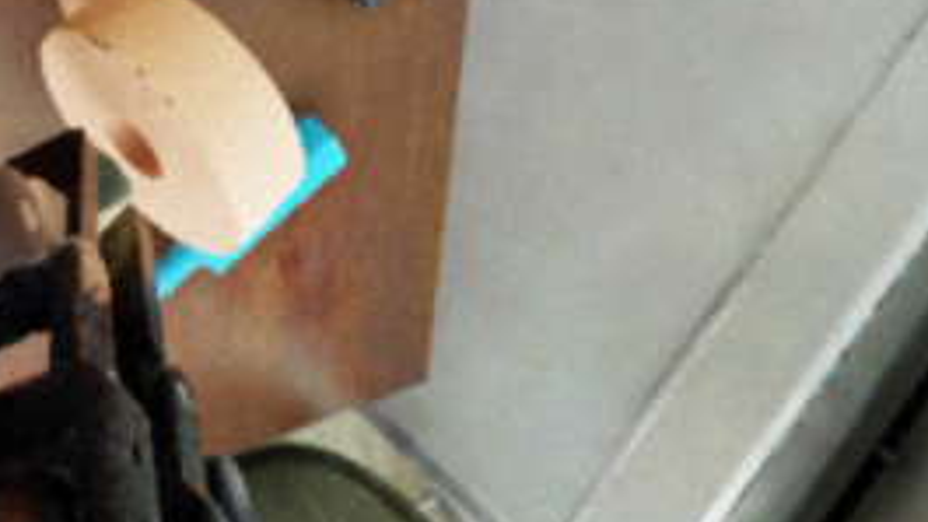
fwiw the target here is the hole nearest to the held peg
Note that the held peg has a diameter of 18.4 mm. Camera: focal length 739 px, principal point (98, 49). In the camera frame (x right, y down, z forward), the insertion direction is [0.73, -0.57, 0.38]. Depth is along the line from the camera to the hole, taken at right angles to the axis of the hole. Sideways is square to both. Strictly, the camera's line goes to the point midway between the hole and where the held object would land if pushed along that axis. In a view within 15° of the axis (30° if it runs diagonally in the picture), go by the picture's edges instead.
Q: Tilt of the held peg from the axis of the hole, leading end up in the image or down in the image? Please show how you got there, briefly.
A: Leading end at (102, 168)
10 mm back along its center line: (73, 200)
If it were straight, that would be at (69, 197)
The difference has a component of 4.9 px down in the image
At about 4.57 px/mm, that's 4.9 / 4.57 = 1.1 mm
Its back end leans asin(1.1 / 10) = 6° that way, so its leading end points up in the image
=> Up
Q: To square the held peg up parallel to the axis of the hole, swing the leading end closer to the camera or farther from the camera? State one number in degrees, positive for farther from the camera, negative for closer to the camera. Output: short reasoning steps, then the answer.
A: If it were straight, the held peg would be seen about 73° from end-on
It's seen about 69° from end-on
Its back end leans 73 - 69 = 4° closer to the camera, so its leading end points farther from the camera
=> -4
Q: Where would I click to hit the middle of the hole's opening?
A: (131, 146)
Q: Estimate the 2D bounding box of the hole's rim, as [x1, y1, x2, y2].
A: [102, 111, 162, 179]
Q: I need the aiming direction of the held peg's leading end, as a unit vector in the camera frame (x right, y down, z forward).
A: [0.64, -0.62, 0.45]
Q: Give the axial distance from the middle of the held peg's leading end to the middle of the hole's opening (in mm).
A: 9.7 mm
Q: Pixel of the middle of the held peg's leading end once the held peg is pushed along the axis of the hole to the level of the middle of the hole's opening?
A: (132, 141)
